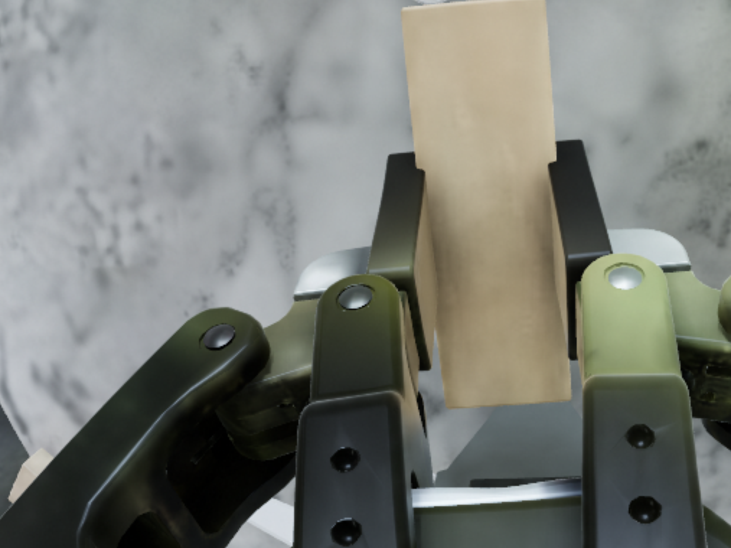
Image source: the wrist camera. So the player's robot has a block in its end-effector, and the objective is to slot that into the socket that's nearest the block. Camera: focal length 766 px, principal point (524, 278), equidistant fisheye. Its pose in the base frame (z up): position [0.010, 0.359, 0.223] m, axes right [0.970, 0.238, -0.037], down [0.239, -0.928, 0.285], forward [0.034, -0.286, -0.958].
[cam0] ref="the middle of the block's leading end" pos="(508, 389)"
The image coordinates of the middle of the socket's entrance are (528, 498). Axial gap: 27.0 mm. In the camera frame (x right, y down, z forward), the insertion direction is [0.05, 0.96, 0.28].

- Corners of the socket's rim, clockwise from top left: (470, 479), (590, 475), (593, 519), (461, 522)
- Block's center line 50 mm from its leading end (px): (486, 142)
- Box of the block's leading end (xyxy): [445, 368, 572, 411]
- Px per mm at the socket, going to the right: 4.6
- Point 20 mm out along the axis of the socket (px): (523, 418)
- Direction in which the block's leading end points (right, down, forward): [0.07, 0.94, 0.33]
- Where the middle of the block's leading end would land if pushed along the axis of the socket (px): (516, 500)
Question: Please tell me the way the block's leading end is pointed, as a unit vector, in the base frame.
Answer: [0.31, -0.95, -0.05]
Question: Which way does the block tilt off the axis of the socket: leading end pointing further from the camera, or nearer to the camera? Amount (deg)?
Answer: Further, 2.9°
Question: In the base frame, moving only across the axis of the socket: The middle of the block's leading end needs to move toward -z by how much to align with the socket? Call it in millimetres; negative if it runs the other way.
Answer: 0.6
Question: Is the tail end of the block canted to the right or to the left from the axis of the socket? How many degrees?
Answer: Left, 1.3°
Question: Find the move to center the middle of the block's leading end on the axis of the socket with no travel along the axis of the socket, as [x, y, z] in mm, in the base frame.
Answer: [2.5, 0.8, -0.6]
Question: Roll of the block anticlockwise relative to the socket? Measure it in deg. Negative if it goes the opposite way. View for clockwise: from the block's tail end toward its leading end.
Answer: 2.6
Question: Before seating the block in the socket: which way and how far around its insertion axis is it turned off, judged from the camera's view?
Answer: counterclockwise 2.6°
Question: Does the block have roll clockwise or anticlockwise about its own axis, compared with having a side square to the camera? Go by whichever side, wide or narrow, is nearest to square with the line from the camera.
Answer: Clockwise
